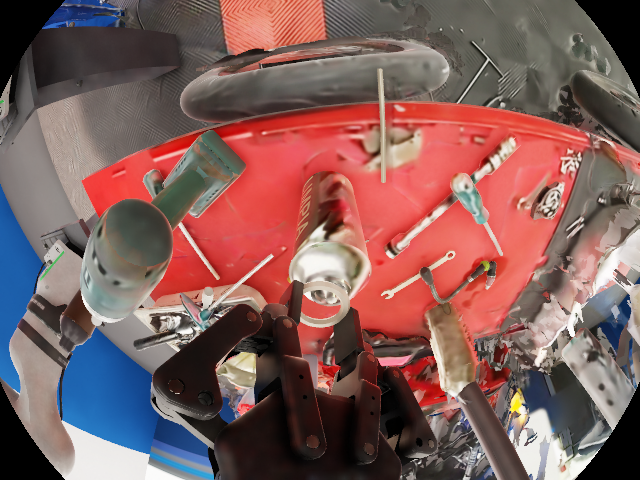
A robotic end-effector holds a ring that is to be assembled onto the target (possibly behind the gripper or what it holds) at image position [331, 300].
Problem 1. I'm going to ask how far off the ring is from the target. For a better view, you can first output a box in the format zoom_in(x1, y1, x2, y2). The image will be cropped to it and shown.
zoom_in(270, 250, 370, 350)
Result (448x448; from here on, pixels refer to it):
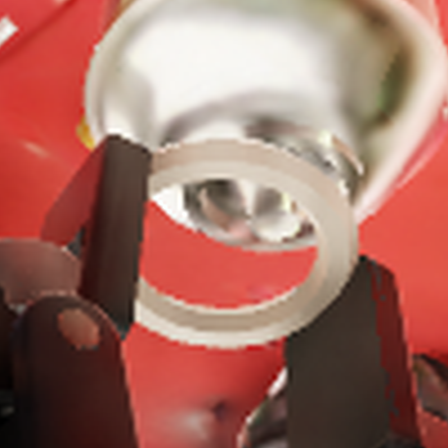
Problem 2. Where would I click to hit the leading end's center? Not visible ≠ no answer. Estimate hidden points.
[223, 236]
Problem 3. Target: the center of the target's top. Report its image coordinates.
[274, 224]
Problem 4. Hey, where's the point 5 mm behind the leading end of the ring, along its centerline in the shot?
[222, 258]
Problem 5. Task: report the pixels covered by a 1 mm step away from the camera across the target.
3.8
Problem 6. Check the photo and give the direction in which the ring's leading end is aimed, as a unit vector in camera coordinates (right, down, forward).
[0.02, -0.45, 0.89]
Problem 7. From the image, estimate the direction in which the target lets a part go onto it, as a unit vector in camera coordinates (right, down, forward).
[0.01, -0.61, 0.79]
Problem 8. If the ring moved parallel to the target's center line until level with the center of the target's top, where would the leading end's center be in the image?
[223, 207]
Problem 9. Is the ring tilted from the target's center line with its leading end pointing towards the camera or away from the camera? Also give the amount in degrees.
11 deg away
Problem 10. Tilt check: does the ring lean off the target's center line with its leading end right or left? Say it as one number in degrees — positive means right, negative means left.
0
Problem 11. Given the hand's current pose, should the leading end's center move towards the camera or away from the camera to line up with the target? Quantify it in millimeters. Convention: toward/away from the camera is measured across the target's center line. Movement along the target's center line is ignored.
4.4 mm away
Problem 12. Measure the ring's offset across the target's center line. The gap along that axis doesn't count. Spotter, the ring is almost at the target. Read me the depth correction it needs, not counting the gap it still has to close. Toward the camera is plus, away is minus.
-4.4 mm
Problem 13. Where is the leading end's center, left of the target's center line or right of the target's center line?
left
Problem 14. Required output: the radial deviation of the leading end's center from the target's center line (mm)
9.1
